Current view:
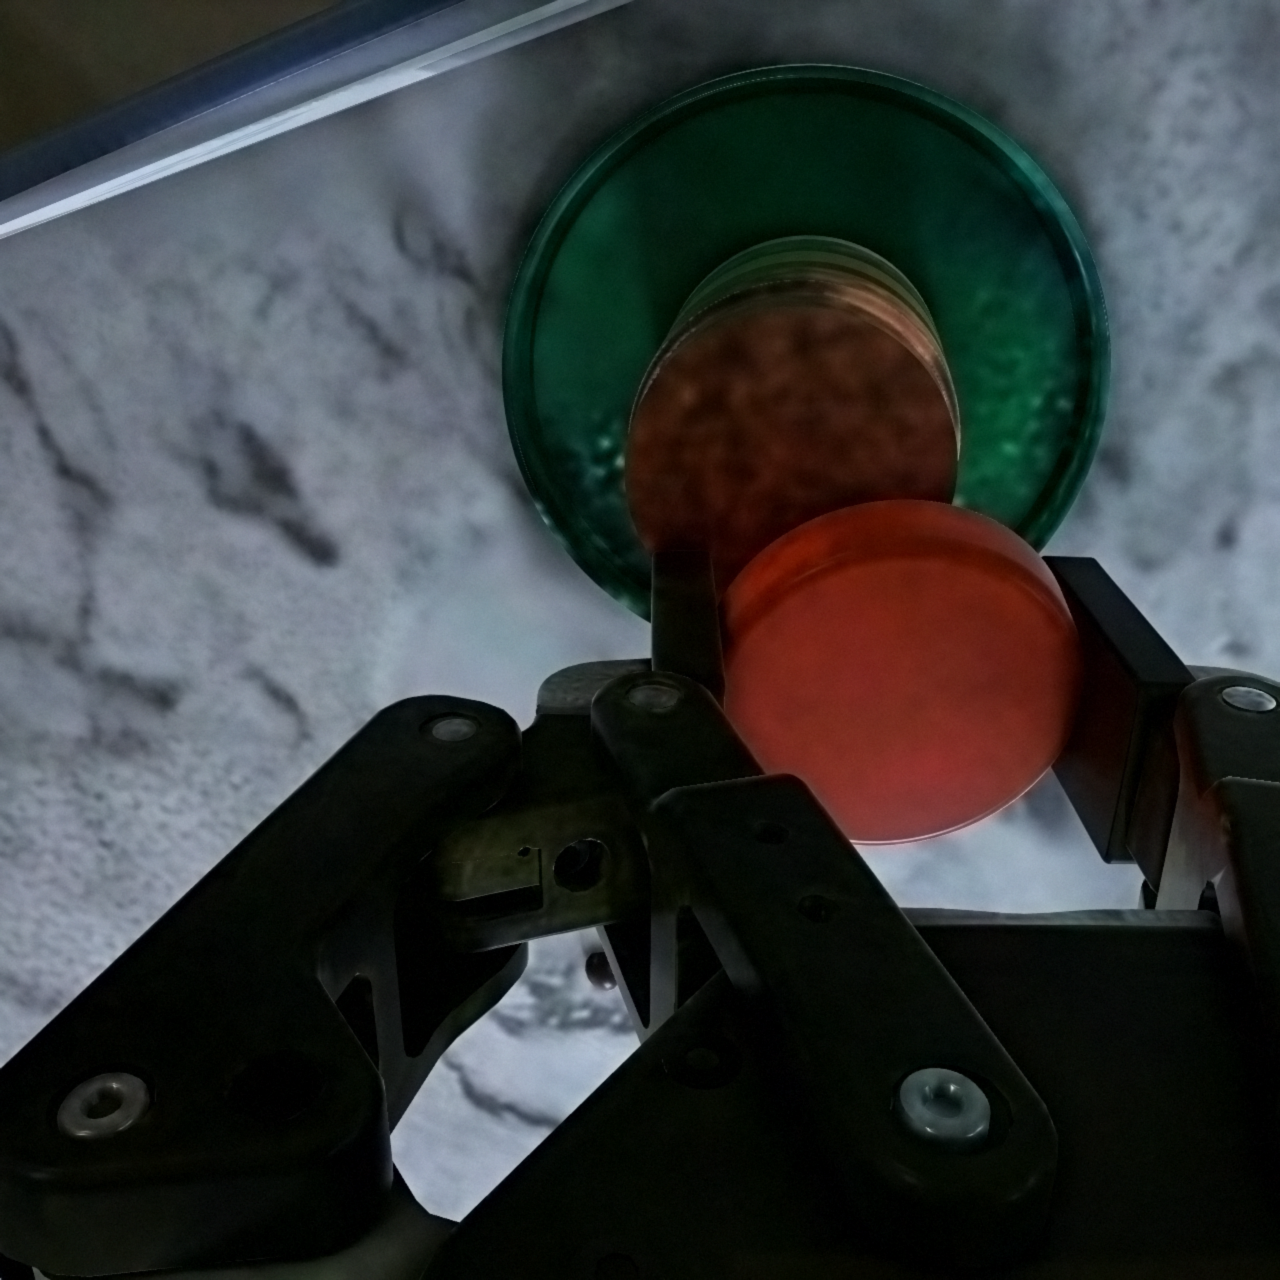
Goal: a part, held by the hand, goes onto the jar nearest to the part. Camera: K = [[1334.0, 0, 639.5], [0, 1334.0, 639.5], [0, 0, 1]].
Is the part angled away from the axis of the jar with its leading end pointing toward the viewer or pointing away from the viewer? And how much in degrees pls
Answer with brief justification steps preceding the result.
If it were straight, the part would be seen about 26° from end-on
It's seen about 36° from end-on
Its back end leans 36 - 26 = 10° away from the viewer, so its leading end points toward the viewer
Final answer: toward, 10°
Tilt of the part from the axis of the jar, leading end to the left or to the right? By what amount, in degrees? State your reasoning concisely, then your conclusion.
Leading end at (882, 659)
10 mm back along its center line: (895, 710)
If it were straight, that would be at (888, 698)
The difference has a component of 6.2 px to the right
At about 9.03 px/mm, that's 6.2 / 9.03 = 0.7 mm
Its back end leans asin(0.7 / 10) = 4° that way, so its leading end points to the left
Final answer: left, 4°
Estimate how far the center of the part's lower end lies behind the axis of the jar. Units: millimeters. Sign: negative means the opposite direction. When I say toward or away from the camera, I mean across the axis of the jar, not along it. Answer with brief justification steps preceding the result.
Leading end at (882, 659), jar at (788, 474)
Gap along the axis ≈ 8.8 mm
Pushed straight on, it lands at (878, 628)
Its miss has a component of 160.9 px away from the viewer
Scale that way ≈ 7.62 px/mm
Offset = 160.9 / 7.62 = 21.1 mm
Final answer: +21.1
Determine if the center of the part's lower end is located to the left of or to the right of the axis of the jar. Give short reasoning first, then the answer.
Leading end at (882, 659), jar at (788, 474)
Gap along the axis ≈ 8.8 mm
Pushed straight on, it lands at (878, 628)
Its miss has a component of 78.2 px to the right
Scale that way ≈ 8.28 px/mm
Offset = 78.2 / 8.28 = 9.4 mm
Final answer: right
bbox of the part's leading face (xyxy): [702, 498, 1067, 797]
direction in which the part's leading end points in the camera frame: [0.01, -0.56, 0.83]
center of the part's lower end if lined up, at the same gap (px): (787, 498)
